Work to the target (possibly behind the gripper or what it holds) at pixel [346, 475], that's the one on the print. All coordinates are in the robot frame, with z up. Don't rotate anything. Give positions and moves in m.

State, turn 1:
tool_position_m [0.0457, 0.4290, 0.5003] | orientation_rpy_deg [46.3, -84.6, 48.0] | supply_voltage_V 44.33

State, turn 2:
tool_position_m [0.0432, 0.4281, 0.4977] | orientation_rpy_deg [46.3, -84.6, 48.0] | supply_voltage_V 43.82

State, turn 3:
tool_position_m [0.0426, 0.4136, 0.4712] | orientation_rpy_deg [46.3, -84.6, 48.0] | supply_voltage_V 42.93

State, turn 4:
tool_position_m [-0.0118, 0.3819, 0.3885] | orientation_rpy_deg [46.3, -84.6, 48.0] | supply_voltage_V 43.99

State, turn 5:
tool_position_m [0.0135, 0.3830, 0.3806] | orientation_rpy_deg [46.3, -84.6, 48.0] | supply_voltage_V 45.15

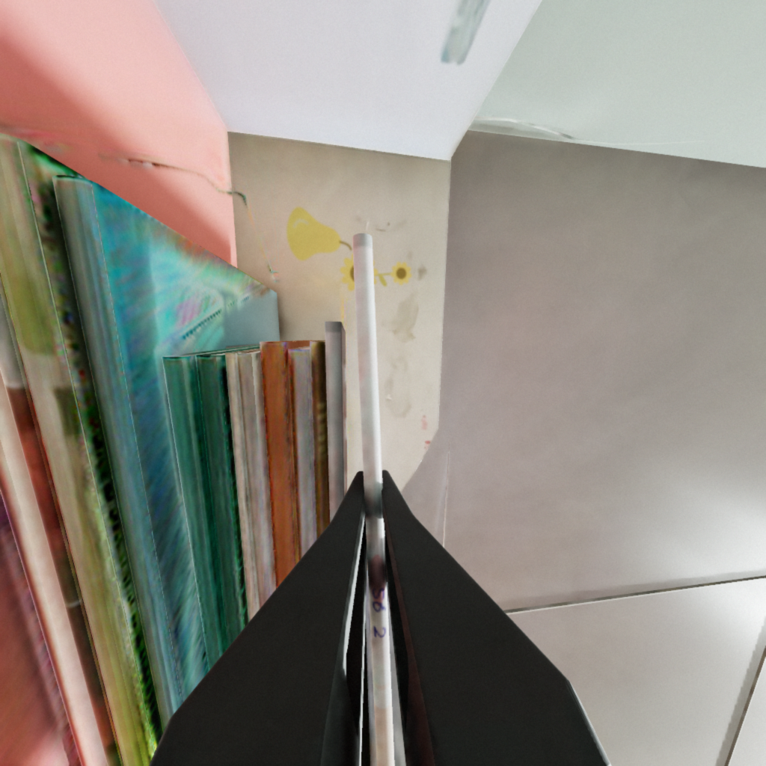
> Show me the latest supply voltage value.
45.15 V

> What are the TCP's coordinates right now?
[0.0135, 0.3830, 0.3806]

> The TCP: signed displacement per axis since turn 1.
[-0.0322, -0.0460, -0.1197]
